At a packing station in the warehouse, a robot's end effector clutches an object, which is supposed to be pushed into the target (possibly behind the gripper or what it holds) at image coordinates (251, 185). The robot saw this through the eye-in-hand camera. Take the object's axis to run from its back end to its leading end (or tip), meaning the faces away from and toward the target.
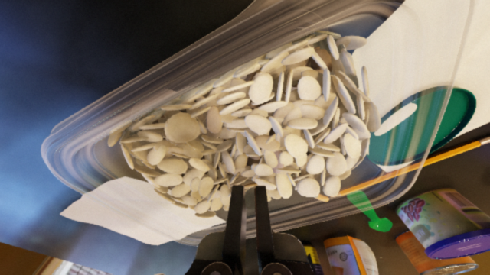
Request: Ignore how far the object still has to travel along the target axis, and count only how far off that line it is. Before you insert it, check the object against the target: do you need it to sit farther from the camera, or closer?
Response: Closer
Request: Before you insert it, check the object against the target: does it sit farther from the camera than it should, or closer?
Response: Farther
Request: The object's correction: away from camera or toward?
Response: Toward the camera.
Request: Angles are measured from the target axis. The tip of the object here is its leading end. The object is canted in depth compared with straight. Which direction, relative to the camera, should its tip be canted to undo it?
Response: Toward the camera
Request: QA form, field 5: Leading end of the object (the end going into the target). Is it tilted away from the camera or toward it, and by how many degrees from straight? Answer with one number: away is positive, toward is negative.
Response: 7°
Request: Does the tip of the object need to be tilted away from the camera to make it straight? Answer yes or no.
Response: no
